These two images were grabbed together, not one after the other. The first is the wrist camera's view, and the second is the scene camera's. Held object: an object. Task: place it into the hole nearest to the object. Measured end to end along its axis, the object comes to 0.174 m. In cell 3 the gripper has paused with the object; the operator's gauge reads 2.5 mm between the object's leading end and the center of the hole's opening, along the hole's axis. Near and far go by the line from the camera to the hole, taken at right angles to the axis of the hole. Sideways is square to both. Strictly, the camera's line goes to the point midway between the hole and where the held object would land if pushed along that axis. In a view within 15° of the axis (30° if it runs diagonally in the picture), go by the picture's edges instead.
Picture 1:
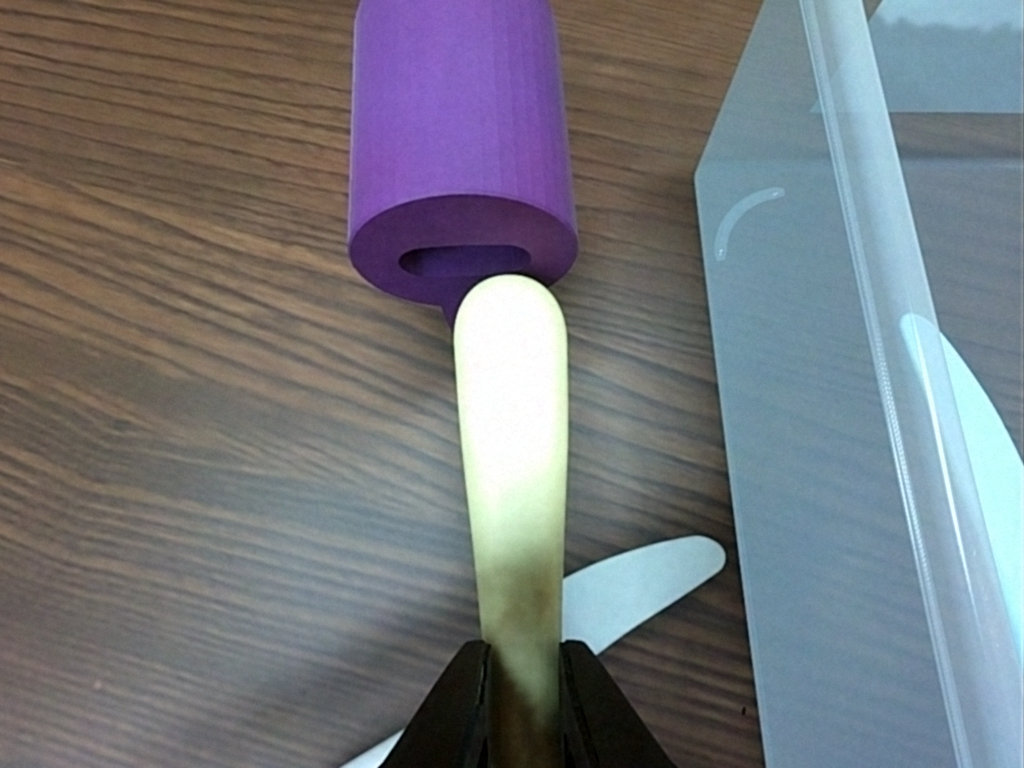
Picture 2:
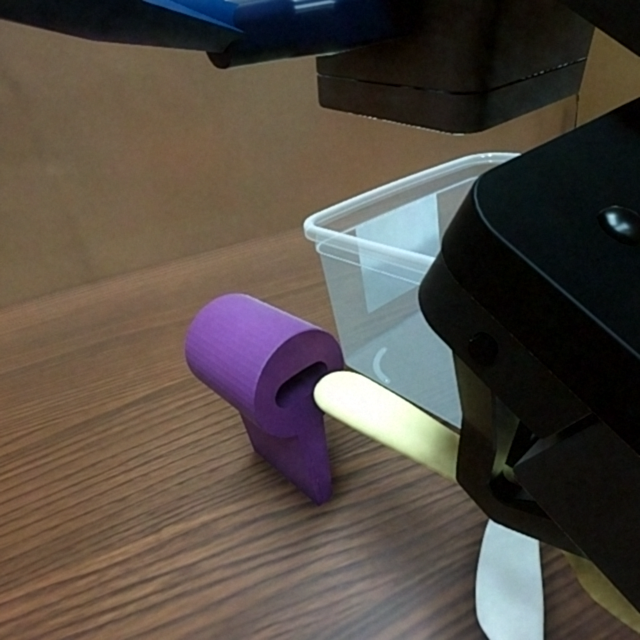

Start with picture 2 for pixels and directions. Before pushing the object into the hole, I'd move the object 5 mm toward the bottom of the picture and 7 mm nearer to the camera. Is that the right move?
Yes. It's already straight, so go ahead.
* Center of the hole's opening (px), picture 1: (465, 261)
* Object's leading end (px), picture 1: (507, 277)
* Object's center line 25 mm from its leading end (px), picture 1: (513, 393)
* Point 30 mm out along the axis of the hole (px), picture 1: (470, 405)
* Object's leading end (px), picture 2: (323, 381)
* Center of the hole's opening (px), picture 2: (302, 384)
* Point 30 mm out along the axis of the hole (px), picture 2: (357, 417)
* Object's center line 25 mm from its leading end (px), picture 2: (369, 407)
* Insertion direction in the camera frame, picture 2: [-0.66, -0.29, 0.69]
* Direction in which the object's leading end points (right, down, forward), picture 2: [-0.65, -0.28, 0.71]
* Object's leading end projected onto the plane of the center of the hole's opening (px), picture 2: (319, 379)
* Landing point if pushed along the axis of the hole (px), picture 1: (506, 266)

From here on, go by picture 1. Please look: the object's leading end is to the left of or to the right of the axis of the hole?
Right

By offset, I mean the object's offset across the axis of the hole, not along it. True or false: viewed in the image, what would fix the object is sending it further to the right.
False

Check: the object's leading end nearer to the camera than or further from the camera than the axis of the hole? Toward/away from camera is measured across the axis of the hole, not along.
Further

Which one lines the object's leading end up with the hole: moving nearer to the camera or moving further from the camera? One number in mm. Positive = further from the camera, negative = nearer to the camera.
-3
